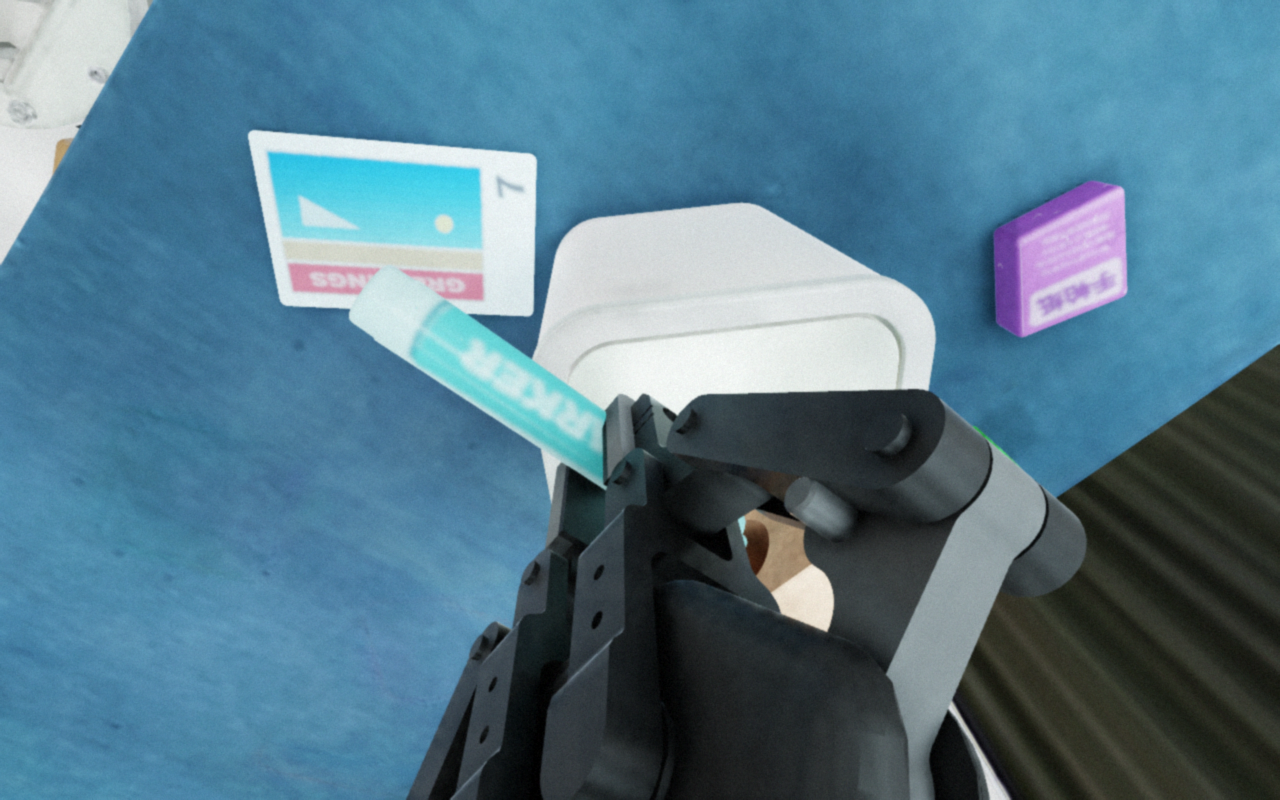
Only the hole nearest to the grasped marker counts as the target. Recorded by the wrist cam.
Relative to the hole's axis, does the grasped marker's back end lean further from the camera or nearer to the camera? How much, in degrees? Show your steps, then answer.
Leading end at [745, 545]
50 mm back along its center line: [603, 449]
If it were straight, that would be at [606, 455]
The difference has a component of 6.3 px further from the camera
At about 1.42 px/mm, that's 6.3 / 1.42 = 4.4 mm
Its back end leans asin(4.4 / 50) = 5° that way, so its leading end points nearer to the camera
=> Further, 5°
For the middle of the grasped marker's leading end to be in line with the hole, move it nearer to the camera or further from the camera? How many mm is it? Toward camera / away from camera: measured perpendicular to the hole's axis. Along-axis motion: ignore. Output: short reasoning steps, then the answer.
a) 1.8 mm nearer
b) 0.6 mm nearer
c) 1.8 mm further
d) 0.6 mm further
Leading end at [745, 545], hole at [739, 554]
Gap along the axis ≈ 1.3 mm
Pushed straight in, it lands at [748, 547]
Its miss has a component of 4.0 px nearer to the camera
Scale that way ≈ 2.19 px/mm
Offset = 4.0 / 2.19 = 1.8 mm
=> c
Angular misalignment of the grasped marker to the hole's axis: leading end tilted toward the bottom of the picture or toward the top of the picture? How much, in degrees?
Down, 1°
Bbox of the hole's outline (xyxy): [712, 519, 769, 591]
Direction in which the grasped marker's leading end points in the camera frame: [0.78, 0.56, 0.28]
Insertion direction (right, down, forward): [0.76, 0.54, 0.36]
